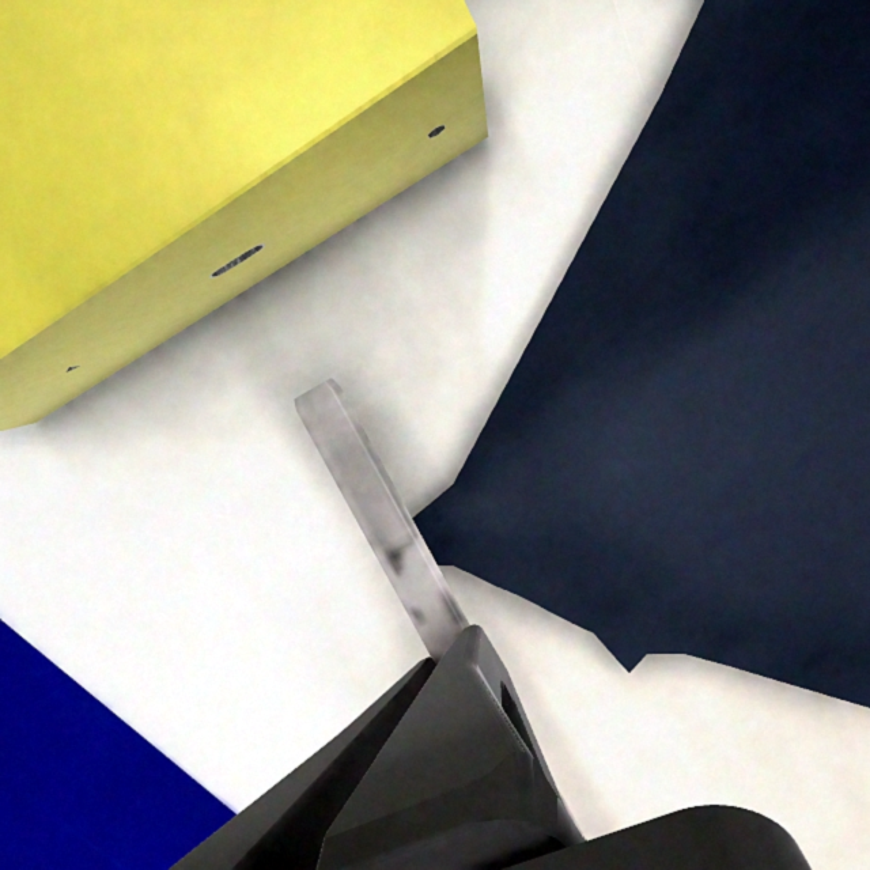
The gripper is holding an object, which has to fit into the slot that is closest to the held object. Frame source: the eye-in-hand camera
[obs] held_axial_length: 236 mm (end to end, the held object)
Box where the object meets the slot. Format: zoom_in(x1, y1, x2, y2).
zoom_in(90, 180, 500, 590)
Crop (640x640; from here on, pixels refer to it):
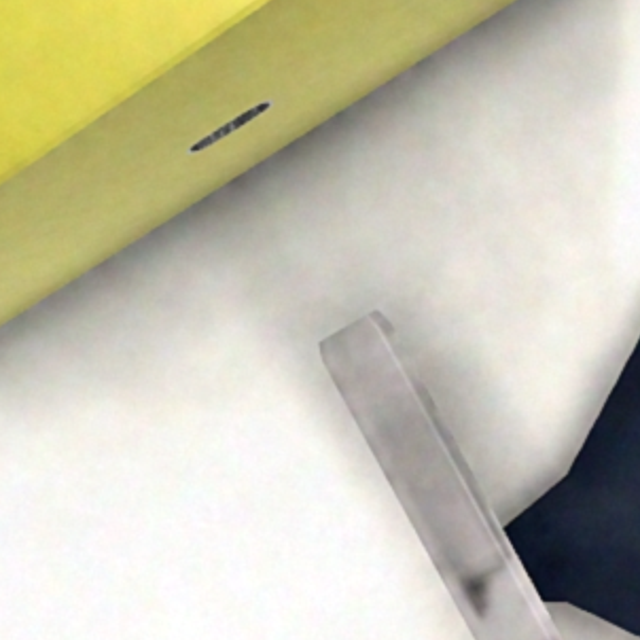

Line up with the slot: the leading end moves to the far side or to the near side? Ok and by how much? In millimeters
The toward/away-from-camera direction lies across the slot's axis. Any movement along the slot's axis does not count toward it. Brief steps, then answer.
Leading end at (347, 326), slot at (230, 127)
Gap along the axis ≈ 31.6 mm
Pushed straight in, it lands at (228, 120)
Its miss has a component of 7.2 px to the near side
Scale that way ≈ 2.34 px/mm
Offset = 7.2 / 2.34 = 3.1 mm
So: far side, 3.1 mm

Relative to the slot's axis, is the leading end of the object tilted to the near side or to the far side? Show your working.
If it were straight, the object would be seen about 88° from end-on
It's seen about 82° from end-on
Its back end leans 88 - 82 = 6° to the near side, so its leading end points to the far side
So: far side

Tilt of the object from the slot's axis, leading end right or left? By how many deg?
right, 1 degree

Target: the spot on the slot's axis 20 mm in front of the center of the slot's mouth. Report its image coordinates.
(304, 256)

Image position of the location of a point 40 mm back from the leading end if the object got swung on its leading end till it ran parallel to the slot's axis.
(486, 567)

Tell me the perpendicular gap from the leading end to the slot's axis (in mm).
3.1 mm
